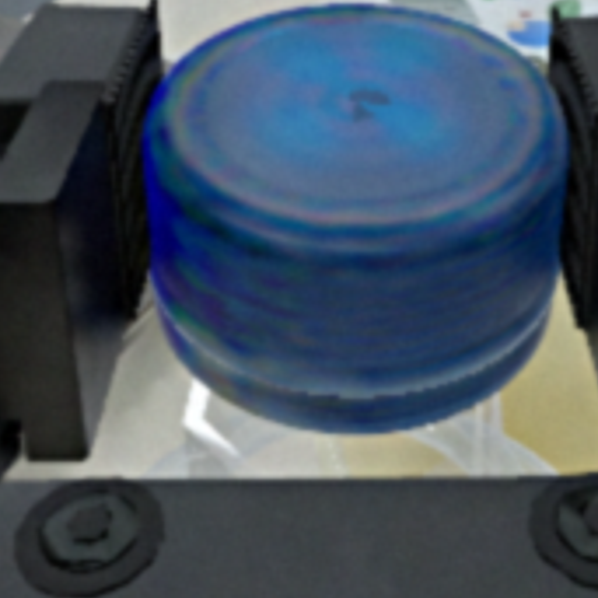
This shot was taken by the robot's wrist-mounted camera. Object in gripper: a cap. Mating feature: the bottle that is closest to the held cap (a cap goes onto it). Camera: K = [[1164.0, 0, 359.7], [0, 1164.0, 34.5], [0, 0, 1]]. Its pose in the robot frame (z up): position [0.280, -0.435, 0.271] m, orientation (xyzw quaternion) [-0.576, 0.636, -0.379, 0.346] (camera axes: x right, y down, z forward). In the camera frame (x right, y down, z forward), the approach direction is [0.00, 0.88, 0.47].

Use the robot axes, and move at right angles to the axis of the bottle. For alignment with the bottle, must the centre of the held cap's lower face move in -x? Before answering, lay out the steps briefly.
Move right ≈ -0.6 mm, along [-0.08, -1.00, 0.00]
Move away from the camera ≈ -3.6 mm, along [1.00, -0.08, 0.00]
x: -0.6 × -0.08 + -3.6 × 1.0 = -3.6 mm
Answer: yes

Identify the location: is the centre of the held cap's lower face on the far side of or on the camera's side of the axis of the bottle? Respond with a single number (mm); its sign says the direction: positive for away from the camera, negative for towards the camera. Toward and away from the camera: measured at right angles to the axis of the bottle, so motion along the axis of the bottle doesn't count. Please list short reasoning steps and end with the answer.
Bottom at (353,277), bottle at (346,381)
Gap along the axis ≈ 7.5 mm
Pushed straight on, it lands at (354,348)
Its miss has a component of 32.2 px away from the camera
Scale that way ≈ 8.89 px/mm
Offset = 32.2 / 8.89 = 3.6 mm
Answer: 3.6

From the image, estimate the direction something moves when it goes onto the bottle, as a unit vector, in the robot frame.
[0.00, 0.00, -1.00]

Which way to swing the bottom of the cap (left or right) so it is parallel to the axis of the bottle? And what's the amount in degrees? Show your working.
Bottom at (353,277)
10 mm back along its center line: (355,179)
If it were straight, that would be at (352,173)
The difference has a component of 2.4 px right
At about 13.29 px/mm, that's 2.4 / 13.29 = 0.2 mm
Its top leans asin(0.2 / 10) = 1° that way, so its bottom points left
Answer: 1° right

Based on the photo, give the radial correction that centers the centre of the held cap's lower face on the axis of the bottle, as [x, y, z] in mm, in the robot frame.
[-3.6, 0.9, 0.0]

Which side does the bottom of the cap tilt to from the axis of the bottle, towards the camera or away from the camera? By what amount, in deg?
4° away

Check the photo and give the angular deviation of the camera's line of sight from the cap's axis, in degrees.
46

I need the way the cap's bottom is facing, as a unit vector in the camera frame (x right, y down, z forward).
[-0.02, 0.85, 0.53]

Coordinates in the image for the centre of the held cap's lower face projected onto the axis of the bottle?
(346,308)
